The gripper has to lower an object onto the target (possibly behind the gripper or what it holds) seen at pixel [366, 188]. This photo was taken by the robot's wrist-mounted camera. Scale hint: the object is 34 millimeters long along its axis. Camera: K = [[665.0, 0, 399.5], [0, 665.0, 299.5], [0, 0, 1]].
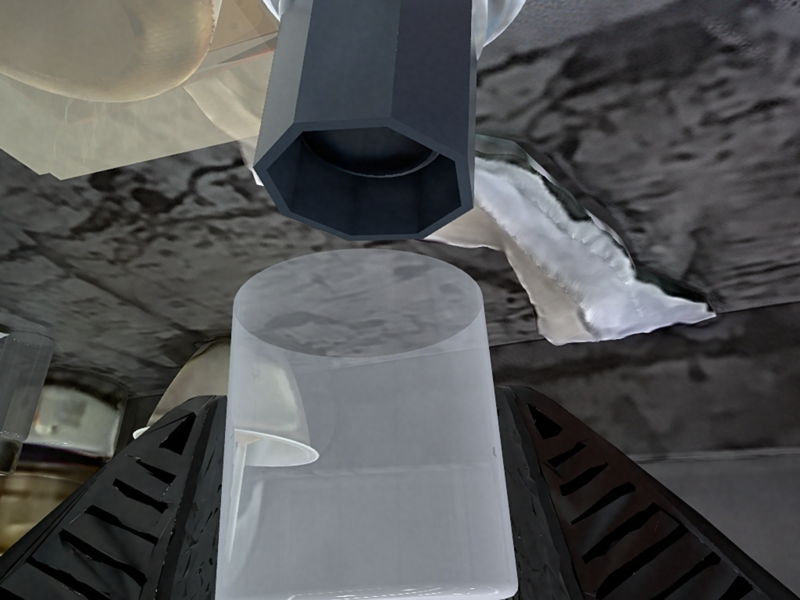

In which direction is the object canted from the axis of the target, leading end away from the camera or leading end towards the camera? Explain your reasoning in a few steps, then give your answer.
If it were straight, the object would be seen about 67° from end-on
It's seen about 64° from end-on
Its back end leans 67 - 64 = 3° towards the camera, so its leading end points away from the camera
=> away
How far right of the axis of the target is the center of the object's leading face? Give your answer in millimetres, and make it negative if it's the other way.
0.7
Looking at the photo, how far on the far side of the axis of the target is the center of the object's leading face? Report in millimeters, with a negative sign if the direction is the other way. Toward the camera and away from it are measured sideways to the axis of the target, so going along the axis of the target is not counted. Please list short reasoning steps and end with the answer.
Leading end at (359, 312), target at (366, 188)
Gap along the axis ≈ 10.3 mm
Pushed straight on, it lands at (366, 241)
Its miss has a component of 52.7 px away from the camera
Scale that way ≈ 4.16 px/mm
Offset = 52.7 / 4.16 = 12.7 mm
=> 12.7
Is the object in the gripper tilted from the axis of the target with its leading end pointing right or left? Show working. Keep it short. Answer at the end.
Leading end at (359, 312)
30 mm back along its center line: (367, 563)
If it were straight, that would be at (334, 564)
The difference has a component of 32.4 px right
At about 9.25 px/mm, that's 32.4 / 9.25 = 3.5 mm
Its back end leans asin(3.5 / 30) = 7° that way, so its leading end points left
=> left
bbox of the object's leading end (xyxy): [234, 248, 482, 357]
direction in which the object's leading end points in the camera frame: [-0.06, -0.89, 0.44]
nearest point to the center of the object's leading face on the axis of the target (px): (358, 266)
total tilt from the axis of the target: 7°
